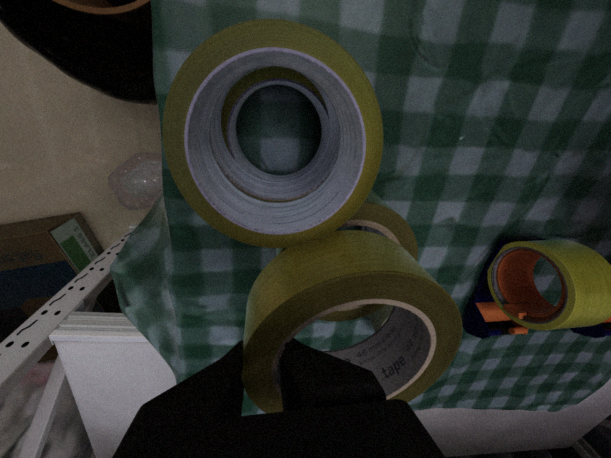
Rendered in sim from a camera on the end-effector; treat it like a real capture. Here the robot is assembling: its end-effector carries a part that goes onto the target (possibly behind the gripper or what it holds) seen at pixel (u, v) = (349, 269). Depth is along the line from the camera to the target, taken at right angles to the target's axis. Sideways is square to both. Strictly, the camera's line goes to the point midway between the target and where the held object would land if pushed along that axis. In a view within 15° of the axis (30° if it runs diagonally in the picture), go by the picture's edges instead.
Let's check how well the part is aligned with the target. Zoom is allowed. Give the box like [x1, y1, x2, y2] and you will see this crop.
[170, 108, 520, 458]
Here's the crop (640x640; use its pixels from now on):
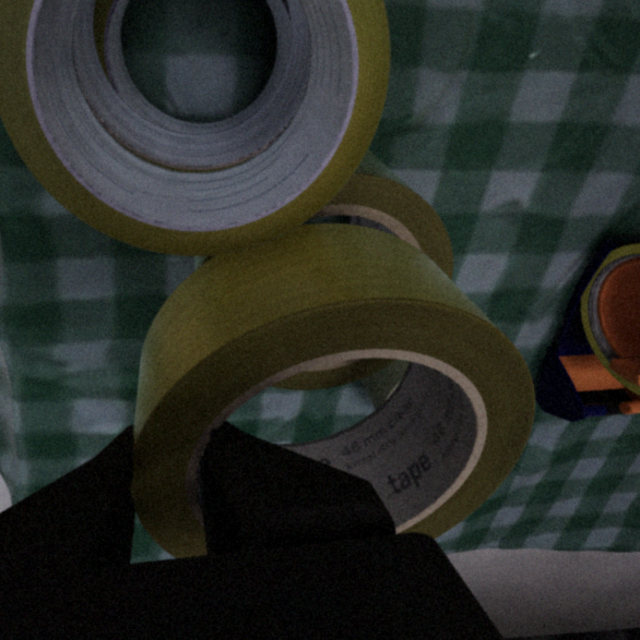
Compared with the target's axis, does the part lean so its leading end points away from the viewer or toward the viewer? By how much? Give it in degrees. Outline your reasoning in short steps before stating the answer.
If it were straight, the part would be seen about 47° from end-on
It's seen about 47° from end-on
Its tail end leans 47 - 47 = 0°
Answer: 0°
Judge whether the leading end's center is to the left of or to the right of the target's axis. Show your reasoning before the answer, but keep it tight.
Leading end at (304, 366), target at (327, 296)
Gap along the axis ≈ 33.1 mm
Pushed straight on, it lands at (286, 308)
Its miss has a component of 43.1 px to the left
Scale that way ≈ 2.39 px/mm
Offset = 43.1 / 2.39 = 18.0 mm
Answer: Left
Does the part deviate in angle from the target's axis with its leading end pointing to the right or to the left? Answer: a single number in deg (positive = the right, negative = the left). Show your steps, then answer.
Leading end at (304, 366)
30 mm back along its center line: (330, 439)
If it were straight, that would be at (328, 440)
The difference has a component of 2.3 px to the right
At about 3.36 px/mm, that's 2.3 / 3.36 = 0.7 mm
Its tail end leans asin(0.7 / 30) = 1° that way, so its leading end points to the left
Answer: -1
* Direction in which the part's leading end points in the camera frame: [-0.14, -0.44, 0.89]
